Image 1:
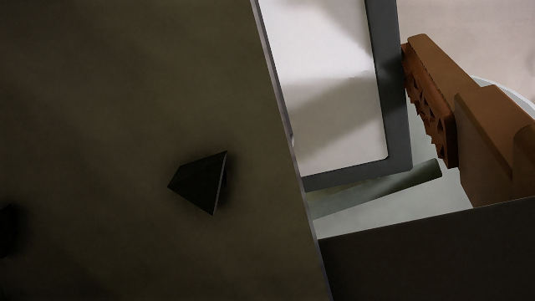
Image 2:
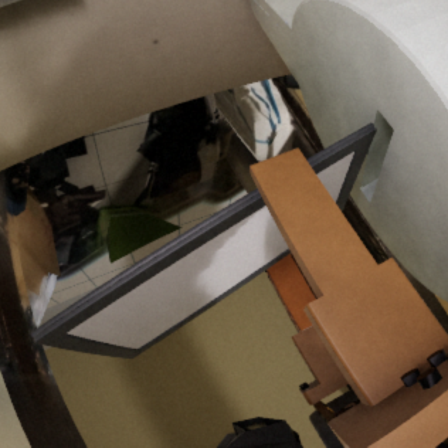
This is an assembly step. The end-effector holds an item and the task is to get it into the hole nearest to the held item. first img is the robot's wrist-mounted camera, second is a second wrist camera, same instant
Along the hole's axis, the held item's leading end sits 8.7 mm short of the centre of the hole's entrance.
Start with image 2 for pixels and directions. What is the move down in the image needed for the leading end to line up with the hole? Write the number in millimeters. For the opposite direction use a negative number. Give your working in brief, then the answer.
Leading end at (352, 180), hole at (372, 167)
Gap along the axis ≈ 8.7 mm
Pushed straight in, it lands at (370, 169)
Its miss has a component of 0.6 px down in the image
Scale that way ≈ 2.57 px/mm
Offset = 0.6 / 2.57 = 0.2 mm
=> -0.2
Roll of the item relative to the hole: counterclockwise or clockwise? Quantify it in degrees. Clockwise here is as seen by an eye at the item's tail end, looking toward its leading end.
3° counterclockwise
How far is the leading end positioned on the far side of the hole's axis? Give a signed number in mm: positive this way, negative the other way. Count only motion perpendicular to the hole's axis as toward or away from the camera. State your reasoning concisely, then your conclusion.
Image 2: leading end at (352, 180), hole at (372, 167)
Image 1: leading end at (302, 190), hole at (324, 206)
Let g be the gap along the axis, d the offset away from image 2's camera, and s the offset downward in image 2
s ≈ 0.3 mm
In image 2 it looks 9.4 mm out along the axis: 0.96 g + 0.29 d = 9.4
In image 1 it looks -2.9 mm across the axis (right is positive): -0.77 d - 0.64 s = -2.9
Solving: g = 8.7 mm, d = 3.5 mm
=> 3.5
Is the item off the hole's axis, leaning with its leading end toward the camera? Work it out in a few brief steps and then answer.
If it were straight, the item would be seen about 77° from end-on
It's seen about 61° from end-on
Its tail end leans 77 - 61 = 16° toward the camera, so its leading end points away from the camera
=> No
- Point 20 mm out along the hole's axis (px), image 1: (294, 163)
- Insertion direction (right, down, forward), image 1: [0.51, 0.69, 0.51]
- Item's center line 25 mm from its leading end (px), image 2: (300, 214)
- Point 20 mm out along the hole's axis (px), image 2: (328, 193)
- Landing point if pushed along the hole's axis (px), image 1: (315, 208)
